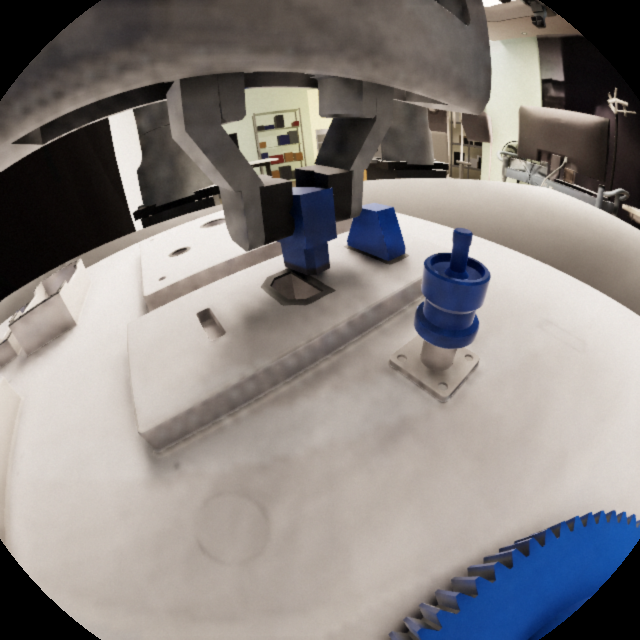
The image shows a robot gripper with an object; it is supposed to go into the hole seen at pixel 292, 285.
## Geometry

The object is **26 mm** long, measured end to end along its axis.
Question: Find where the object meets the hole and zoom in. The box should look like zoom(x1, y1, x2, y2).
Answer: zoom(200, 140, 380, 320)
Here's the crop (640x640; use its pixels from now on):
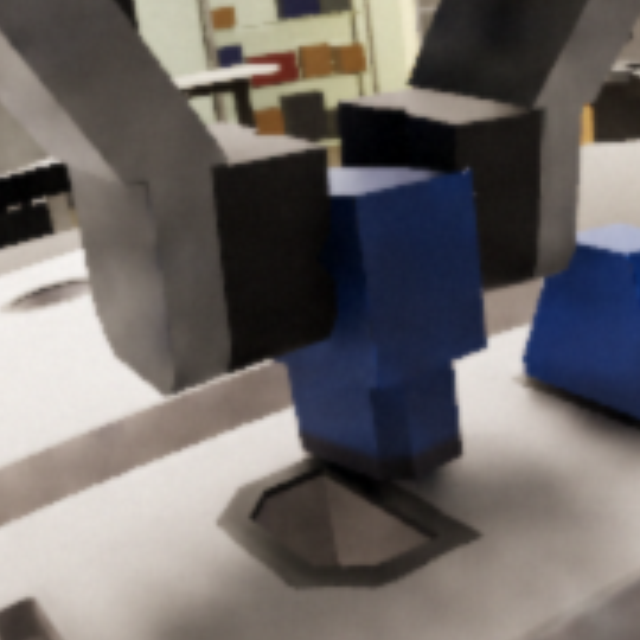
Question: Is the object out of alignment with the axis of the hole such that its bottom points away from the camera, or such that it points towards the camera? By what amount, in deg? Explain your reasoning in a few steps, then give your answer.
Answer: Bottom at (373, 449)
20 mm back along its center line: (343, 245)
If it were straight, that would be at (346, 246)
The difference has a component of 1.9 px away from the camera
At about 2.52 px/mm, that's 1.9 / 2.52 = 0.8 mm
Its top leans asin(0.8 / 20) = 2° that way, so its bottom points towards the camera
Answer: 2 deg towards
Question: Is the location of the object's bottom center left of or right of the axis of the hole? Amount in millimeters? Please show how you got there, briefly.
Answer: Bottom at (373, 449), hole at (328, 517)
Gap along the axis ≈ 0.9 mm
Pushed straight in, it lands at (374, 457)
Its miss has a component of 54.6 px right
Scale that way ≈ 11.0 px/mm
Offset = 54.6 / 11.0 = 5.0 mm
Answer: 5.0 mm right
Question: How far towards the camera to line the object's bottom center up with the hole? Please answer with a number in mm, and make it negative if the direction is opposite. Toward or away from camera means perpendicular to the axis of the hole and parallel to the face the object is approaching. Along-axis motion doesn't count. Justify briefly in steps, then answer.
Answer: Bottom at (373, 449), hole at (328, 517)
Gap along the axis ≈ 0.9 mm
Pushed straight in, it lands at (374, 457)
Its miss has a component of 52.0 px away from the camera
Scale that way ≈ 5.03 px/mm
Offset = 52.0 / 5.03 = 10.3 mm
Answer: 10.3
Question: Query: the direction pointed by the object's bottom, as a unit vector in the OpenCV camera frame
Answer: [0.11, 0.81, 0.57]
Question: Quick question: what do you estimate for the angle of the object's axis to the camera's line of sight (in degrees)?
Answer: 67
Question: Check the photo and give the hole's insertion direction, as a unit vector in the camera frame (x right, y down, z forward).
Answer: [0.09, 0.79, 0.60]
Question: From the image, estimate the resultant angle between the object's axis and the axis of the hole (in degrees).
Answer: 2
